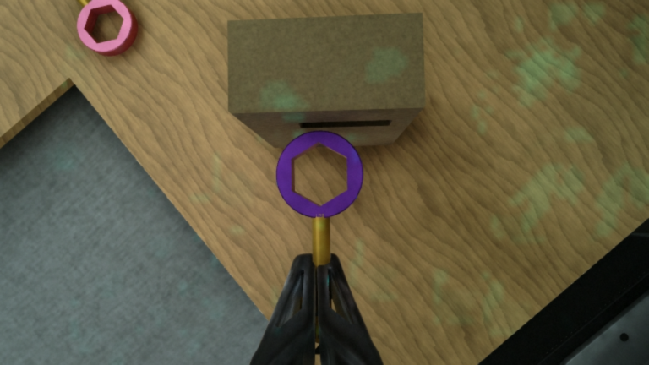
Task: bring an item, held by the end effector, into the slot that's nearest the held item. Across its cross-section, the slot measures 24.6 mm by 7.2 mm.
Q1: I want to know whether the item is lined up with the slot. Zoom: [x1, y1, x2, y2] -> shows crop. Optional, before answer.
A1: [180, 90, 420, 330]
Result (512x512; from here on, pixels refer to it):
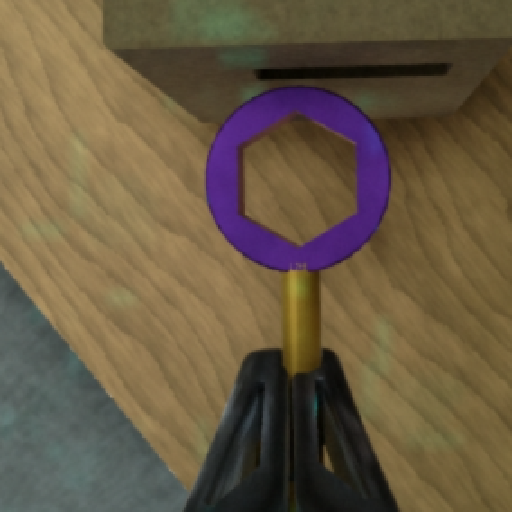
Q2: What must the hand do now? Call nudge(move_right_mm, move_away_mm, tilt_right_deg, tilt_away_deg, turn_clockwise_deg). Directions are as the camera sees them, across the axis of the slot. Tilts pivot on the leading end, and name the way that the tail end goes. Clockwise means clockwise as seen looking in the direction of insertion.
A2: nudge(6.7, 5.2, 0, -2, 3)
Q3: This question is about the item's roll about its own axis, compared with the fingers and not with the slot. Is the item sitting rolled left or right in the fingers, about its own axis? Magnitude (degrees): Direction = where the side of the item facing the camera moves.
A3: 6° left
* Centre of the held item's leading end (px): (297, 88)
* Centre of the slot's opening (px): (351, 72)
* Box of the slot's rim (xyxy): [251, 62, 453, 80]
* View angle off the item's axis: 81°
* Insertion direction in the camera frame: [-0.02, -1.00, 0.05]
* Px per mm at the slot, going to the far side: 1.7
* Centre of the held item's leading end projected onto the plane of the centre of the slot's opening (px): (297, 64)
